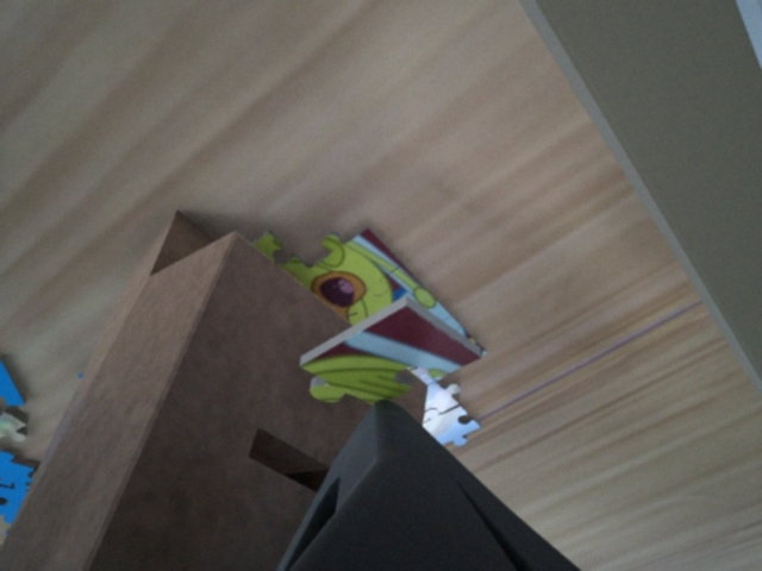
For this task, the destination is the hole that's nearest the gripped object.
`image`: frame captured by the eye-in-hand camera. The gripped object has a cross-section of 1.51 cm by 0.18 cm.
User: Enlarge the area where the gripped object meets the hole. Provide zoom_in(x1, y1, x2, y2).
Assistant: zoom_in(160, 161, 570, 571)
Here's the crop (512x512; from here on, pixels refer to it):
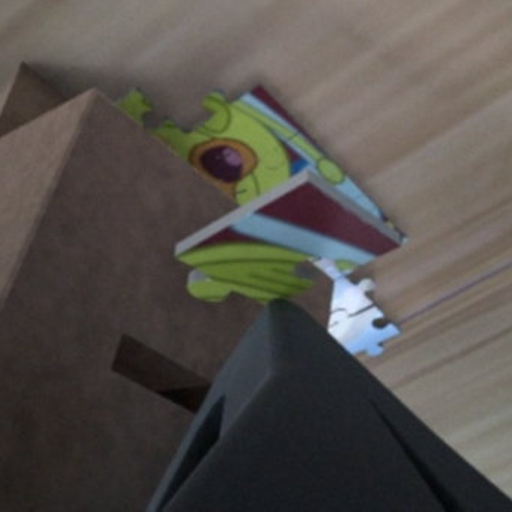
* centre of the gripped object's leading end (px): (196, 291)
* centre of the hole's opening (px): (166, 377)
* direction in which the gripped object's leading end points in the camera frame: [-0.72, 0.44, 0.54]
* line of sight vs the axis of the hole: 42°

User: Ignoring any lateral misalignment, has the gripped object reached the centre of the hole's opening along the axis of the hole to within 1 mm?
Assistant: no
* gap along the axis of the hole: 14.5 mm
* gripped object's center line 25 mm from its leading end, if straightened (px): (368, 251)
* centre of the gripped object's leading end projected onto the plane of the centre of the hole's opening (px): (121, 308)

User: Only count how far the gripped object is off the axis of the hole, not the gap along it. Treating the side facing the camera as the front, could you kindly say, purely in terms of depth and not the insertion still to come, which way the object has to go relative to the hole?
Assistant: Toward the back

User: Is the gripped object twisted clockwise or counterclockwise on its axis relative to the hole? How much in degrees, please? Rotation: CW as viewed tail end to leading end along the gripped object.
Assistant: counterclockwise, 3°

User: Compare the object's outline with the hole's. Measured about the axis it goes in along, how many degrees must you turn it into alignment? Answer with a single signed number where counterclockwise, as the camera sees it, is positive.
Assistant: -3 degrees

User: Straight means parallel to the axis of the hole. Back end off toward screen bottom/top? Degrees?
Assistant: Toward screen top, 10°

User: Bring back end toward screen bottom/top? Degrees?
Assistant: Toward screen bottom, 10°
